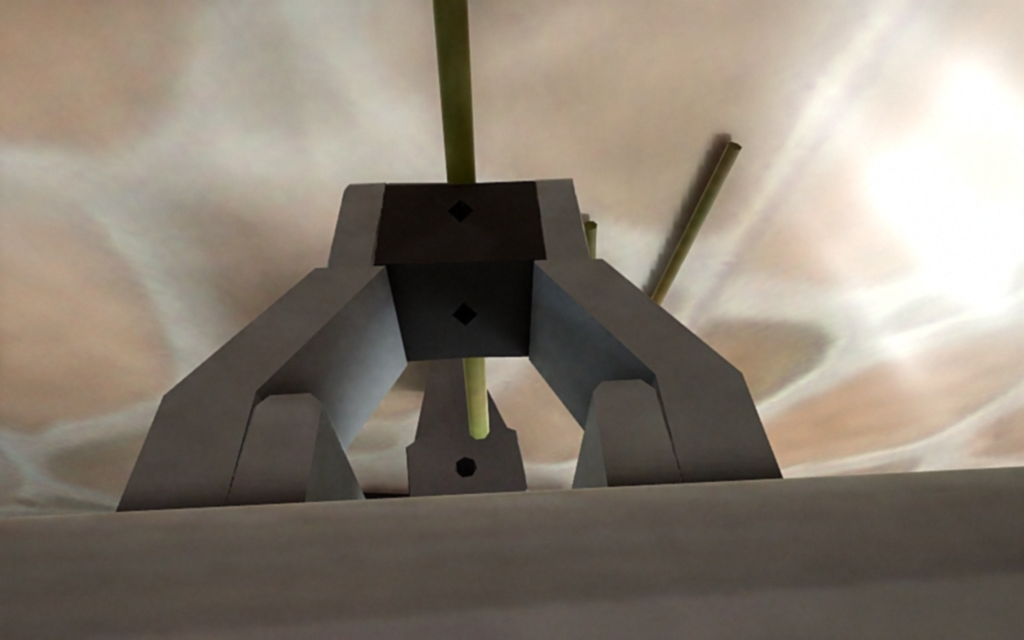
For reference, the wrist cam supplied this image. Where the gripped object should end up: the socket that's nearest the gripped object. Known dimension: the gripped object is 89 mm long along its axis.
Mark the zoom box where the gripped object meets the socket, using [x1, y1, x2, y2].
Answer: [370, 310, 620, 560]
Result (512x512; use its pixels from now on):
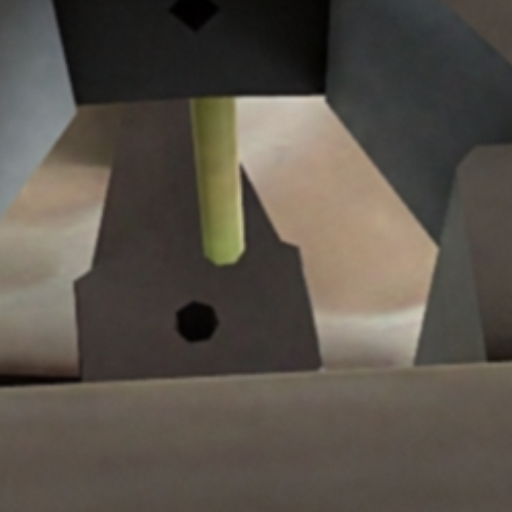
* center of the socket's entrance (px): (196, 321)
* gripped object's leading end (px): (223, 248)
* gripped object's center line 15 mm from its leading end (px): (217, 152)
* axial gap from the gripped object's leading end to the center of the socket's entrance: 21.0 mm
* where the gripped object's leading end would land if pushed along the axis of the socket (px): (228, 342)
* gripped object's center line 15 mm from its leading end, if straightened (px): (219, 163)
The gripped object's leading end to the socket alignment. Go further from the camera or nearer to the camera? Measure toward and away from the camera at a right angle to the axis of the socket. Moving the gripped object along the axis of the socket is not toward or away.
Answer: further
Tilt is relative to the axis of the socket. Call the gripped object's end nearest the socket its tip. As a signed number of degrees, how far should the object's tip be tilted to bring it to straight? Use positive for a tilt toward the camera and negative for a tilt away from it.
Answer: -5°
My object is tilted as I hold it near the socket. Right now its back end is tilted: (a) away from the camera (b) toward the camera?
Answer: a
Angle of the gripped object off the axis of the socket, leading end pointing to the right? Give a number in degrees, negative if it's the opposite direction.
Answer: 1
